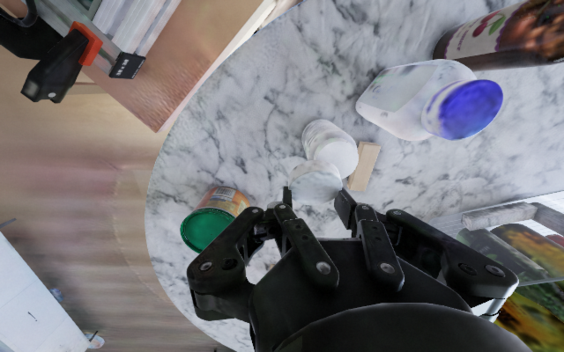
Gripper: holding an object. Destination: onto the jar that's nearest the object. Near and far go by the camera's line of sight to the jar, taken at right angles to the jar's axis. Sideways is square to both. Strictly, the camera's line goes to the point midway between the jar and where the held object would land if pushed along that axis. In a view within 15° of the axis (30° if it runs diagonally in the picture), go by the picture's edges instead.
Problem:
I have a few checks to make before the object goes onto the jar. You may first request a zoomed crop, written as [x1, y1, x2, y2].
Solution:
[230, 80, 370, 220]
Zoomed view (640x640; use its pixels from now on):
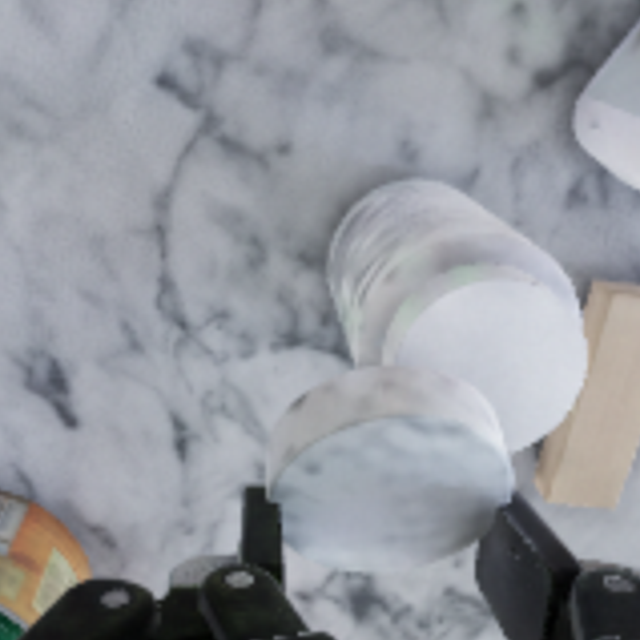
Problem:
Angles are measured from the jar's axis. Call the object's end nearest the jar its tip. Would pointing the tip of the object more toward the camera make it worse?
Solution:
Yes
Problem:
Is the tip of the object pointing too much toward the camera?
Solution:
Yes
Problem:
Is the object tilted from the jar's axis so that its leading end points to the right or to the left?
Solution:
Right
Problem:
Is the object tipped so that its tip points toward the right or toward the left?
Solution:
Its tip points toward the right.
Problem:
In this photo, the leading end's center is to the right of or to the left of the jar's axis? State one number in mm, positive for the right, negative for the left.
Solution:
-26.7
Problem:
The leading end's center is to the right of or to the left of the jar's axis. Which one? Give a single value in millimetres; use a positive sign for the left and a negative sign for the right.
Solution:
26.7
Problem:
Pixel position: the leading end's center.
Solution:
(380, 452)
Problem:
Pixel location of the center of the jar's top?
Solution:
(488, 373)
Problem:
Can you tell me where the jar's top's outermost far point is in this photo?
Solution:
(523, 448)
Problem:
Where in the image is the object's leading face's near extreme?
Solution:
(328, 376)
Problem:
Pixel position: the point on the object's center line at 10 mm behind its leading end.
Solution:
(387, 488)
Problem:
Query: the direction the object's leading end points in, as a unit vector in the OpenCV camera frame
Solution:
[0.00, -0.70, 0.72]
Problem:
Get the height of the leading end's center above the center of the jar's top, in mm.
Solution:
13.8 mm
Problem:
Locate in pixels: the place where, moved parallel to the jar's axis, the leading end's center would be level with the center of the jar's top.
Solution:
(371, 423)
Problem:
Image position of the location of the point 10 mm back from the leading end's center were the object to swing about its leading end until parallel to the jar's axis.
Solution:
(388, 476)
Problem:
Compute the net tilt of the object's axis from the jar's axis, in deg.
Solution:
18°
